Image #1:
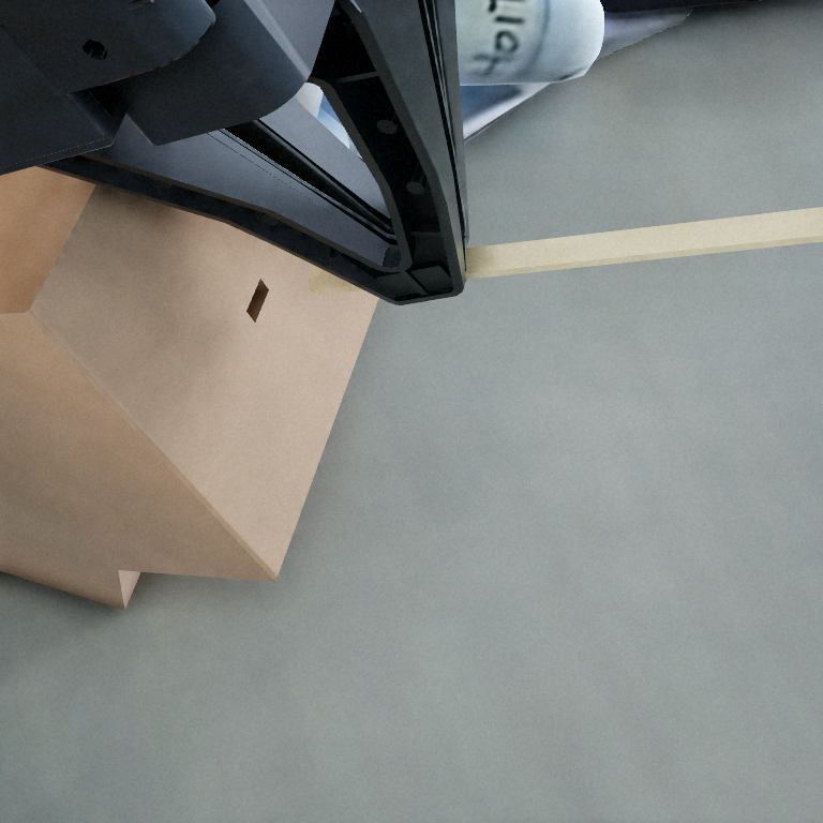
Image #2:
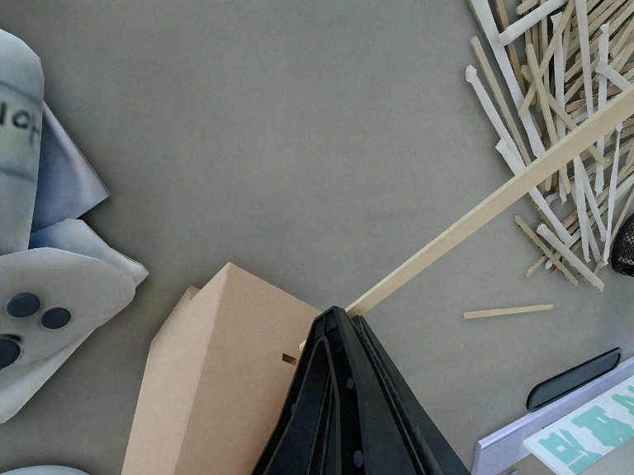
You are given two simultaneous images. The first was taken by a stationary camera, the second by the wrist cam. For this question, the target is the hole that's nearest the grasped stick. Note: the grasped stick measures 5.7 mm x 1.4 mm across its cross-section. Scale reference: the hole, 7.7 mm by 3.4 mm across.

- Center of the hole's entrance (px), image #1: x=257, y=300
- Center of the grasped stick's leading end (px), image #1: x=309, y=281
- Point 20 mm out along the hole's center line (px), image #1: x=354, y=296
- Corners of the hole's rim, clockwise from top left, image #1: x=260, y=278, x=269, y=290, x=255, y=323, x=246, y=311
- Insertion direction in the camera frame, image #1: [-0.89, 0.00, 0.46]
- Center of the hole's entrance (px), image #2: x=289, y=359
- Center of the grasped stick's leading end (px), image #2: x=302, y=350
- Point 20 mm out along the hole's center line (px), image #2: x=321, y=339
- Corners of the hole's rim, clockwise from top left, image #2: x=282, y=352, x=296, y=358, x=296, y=366, x=282, y=360
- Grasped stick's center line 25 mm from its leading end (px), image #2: x=343, y=319
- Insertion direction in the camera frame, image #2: [-0.68, 0.59, 0.44]
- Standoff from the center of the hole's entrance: 11 mm
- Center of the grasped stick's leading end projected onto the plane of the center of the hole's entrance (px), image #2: x=285, y=361
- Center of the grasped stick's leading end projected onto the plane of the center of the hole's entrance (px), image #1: x=257, y=283
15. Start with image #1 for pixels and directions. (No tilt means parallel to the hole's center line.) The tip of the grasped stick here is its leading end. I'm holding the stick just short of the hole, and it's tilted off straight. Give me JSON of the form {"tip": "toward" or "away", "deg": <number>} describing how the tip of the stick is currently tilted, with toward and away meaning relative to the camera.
{"tip": "toward", "deg": 4}
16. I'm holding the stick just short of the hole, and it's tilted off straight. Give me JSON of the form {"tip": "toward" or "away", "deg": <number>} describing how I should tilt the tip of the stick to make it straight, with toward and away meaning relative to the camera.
{"tip": "away", "deg": 4}
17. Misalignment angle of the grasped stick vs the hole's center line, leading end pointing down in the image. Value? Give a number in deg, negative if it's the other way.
3
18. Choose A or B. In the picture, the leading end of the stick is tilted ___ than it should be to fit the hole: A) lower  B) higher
A
